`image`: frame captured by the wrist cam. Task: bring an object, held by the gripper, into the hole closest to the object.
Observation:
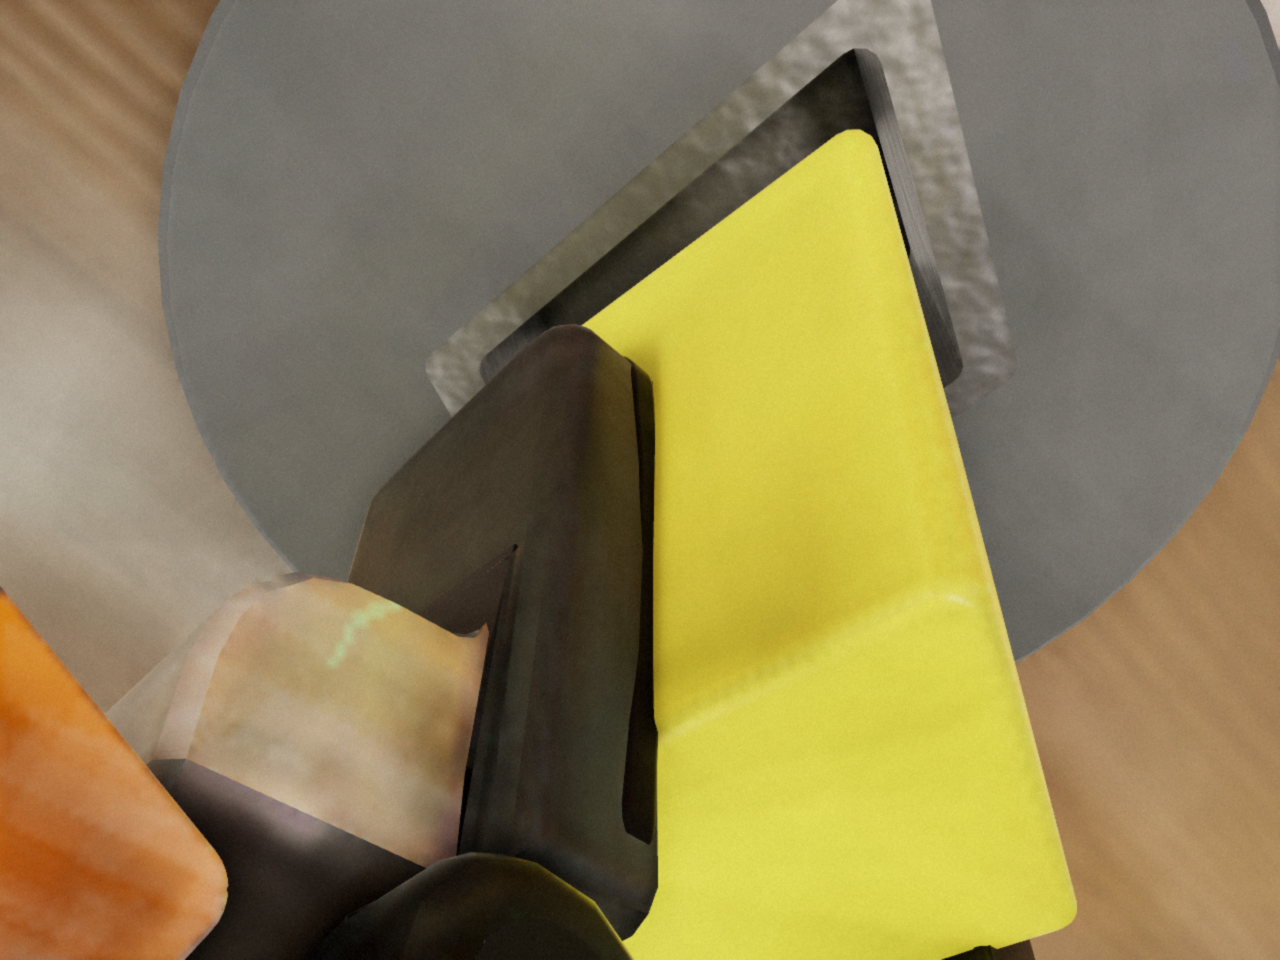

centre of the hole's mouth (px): (720, 371)
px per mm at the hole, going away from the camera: 10.2
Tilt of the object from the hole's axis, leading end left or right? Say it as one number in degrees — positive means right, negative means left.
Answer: 2
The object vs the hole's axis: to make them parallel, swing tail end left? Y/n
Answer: no
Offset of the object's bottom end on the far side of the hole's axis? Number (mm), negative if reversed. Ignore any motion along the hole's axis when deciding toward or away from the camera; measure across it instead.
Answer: 0
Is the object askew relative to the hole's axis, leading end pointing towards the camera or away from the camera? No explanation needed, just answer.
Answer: towards
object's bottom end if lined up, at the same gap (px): (725, 423)
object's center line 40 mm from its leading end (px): (697, 910)
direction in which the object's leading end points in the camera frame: [0.05, -0.67, 0.74]
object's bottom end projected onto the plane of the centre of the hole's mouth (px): (698, 377)
